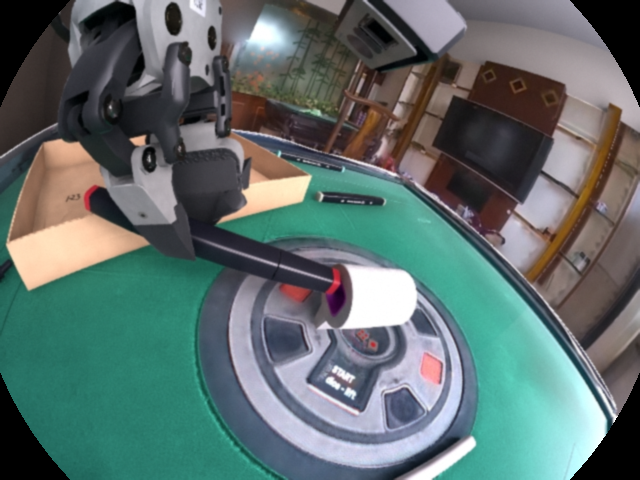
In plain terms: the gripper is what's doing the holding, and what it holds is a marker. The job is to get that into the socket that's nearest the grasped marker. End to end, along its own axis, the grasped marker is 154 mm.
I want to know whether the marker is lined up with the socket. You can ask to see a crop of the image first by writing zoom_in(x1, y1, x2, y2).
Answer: zoom_in(260, 230, 370, 340)
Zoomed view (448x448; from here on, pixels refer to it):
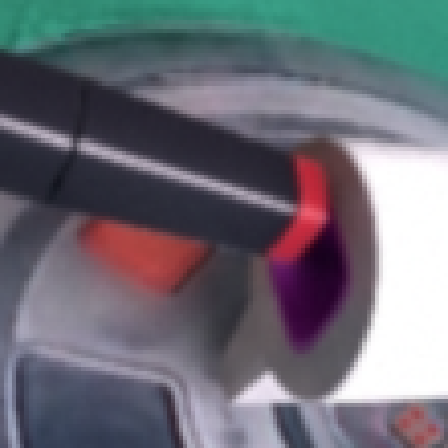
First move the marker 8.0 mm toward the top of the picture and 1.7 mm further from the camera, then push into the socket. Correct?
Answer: No. That move goes the wrong way. Swing the marker's rear end 10.9° toward the bottom of the picture, pivoting on its leading end. Move the marker 8.0 mm toward the bottom of the picture and 1.7 mm further from the camera. Then push it straight in.
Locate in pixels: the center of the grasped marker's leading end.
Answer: (308, 213)
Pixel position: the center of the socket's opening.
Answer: (306, 268)
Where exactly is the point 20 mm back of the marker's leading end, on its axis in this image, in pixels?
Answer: (180, 176)
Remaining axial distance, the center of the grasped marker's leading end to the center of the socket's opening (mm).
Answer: 1.2 mm
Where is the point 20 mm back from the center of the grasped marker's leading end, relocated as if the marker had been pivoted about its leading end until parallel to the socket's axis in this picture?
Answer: (177, 203)
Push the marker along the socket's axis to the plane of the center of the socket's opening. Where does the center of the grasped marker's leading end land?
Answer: (315, 214)
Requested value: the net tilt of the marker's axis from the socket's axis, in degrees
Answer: 11.0
